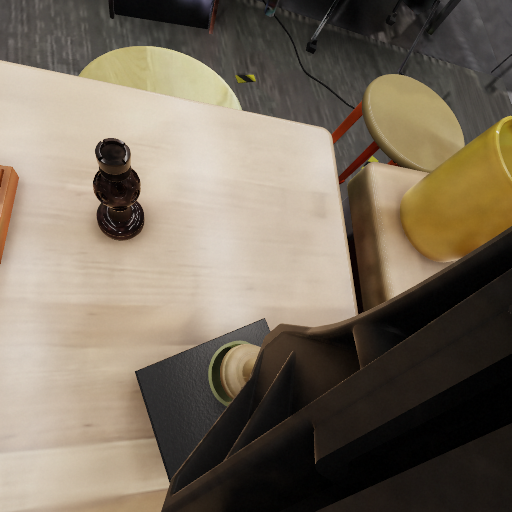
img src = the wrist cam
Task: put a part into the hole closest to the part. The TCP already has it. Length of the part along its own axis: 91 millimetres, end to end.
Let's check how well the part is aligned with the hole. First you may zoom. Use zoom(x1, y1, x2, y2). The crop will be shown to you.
zoom(170, 320, 280, 430)
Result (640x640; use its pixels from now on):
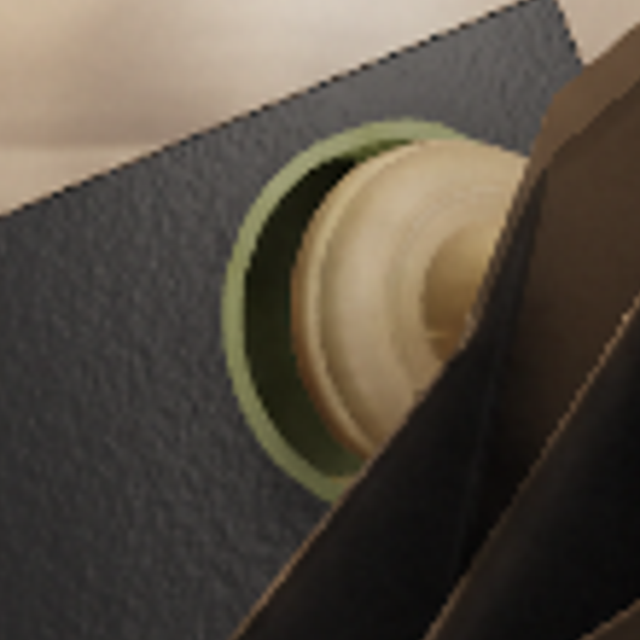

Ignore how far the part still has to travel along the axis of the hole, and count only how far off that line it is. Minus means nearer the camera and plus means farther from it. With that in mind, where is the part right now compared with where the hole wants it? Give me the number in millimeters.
+1.6 mm

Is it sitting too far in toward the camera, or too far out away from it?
Too far out away from it

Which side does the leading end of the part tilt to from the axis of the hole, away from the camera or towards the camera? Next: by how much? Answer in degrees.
9 degrees towards

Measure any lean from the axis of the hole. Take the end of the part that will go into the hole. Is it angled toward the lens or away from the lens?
Toward the lens

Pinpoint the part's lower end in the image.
(433, 309)

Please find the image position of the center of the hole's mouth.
(405, 313)

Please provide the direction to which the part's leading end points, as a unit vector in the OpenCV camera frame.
[-0.46, 0.32, 0.83]

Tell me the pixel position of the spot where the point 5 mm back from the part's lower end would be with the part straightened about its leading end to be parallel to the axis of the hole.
(448, 309)

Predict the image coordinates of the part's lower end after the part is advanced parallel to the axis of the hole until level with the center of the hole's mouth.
(420, 310)
